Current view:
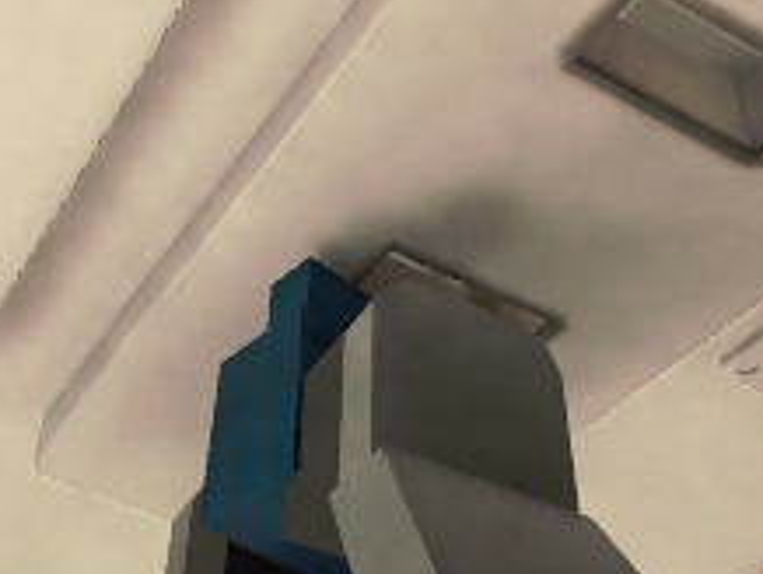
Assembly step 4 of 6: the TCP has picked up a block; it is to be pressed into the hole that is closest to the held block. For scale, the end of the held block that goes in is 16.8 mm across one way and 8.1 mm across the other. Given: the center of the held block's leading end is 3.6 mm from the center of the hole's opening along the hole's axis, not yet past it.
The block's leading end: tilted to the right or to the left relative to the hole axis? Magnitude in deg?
0 deg
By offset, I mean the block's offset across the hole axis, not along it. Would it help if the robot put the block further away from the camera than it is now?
Yes
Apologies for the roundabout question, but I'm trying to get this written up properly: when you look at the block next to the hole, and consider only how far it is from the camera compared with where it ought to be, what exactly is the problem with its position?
It's too close to the camera
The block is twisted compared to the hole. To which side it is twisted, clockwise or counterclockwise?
Clockwise
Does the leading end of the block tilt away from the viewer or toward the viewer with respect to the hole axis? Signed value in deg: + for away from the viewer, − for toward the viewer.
0
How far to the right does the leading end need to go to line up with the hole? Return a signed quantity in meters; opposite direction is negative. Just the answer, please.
0.010
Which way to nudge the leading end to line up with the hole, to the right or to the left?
Right
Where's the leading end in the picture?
(346, 315)
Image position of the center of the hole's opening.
(442, 319)
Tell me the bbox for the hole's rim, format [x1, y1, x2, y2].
[345, 255, 551, 371]
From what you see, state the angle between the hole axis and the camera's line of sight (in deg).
50
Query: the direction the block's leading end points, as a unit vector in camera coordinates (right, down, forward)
[0.09, -0.74, 0.67]
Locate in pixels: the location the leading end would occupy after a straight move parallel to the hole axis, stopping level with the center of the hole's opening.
(347, 288)
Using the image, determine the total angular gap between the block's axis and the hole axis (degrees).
0
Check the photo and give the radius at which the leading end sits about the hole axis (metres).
0.011
